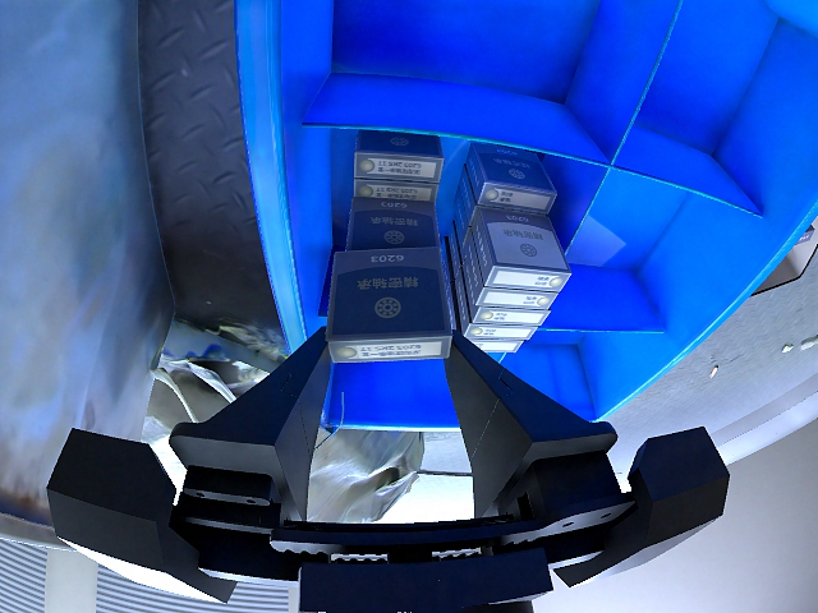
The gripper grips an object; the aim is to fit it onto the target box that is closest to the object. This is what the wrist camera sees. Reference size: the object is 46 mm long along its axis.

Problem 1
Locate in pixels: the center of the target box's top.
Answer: (396, 189)

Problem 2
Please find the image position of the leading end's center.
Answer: (387, 261)

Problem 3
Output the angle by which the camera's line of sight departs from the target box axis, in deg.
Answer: 35 degrees

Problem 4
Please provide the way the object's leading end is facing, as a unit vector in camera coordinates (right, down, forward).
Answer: [-0.05, -0.79, 0.61]

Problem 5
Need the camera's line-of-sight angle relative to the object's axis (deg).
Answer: 45 degrees

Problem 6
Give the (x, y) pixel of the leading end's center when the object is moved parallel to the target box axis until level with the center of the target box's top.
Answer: (388, 192)

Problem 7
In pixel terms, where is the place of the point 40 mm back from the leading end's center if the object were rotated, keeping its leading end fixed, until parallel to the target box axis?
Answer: (388, 339)

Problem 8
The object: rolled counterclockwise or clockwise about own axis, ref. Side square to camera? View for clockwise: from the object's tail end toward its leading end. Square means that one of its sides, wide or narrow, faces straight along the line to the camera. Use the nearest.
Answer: Counterclockwise

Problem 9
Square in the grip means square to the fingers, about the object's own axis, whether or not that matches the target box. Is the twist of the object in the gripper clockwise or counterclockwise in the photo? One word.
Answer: counterclockwise

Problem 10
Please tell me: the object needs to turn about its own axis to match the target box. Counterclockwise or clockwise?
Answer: Clockwise

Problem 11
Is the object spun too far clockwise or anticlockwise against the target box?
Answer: anticlockwise

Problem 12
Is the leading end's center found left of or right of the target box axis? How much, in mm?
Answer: Left, 4 mm

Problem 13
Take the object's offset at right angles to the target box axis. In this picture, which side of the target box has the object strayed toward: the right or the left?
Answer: It has strayed toward the left.

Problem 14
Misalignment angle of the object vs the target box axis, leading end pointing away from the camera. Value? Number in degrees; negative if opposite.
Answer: 1

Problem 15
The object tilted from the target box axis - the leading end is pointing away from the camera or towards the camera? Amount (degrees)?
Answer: Away, 1 degree

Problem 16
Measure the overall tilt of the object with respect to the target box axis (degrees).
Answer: 1 degree
